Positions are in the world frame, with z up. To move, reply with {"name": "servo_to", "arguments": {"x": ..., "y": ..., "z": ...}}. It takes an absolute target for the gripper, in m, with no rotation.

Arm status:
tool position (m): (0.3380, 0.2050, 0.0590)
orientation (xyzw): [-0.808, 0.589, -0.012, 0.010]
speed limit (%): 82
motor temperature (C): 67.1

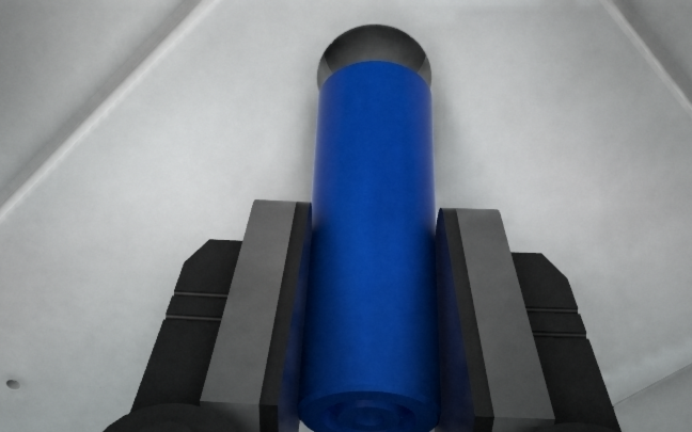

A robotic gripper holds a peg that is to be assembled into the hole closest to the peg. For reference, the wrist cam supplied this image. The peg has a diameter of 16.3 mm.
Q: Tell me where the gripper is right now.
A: (0.3380, 0.2050, 0.0590)
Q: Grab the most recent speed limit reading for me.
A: 82%
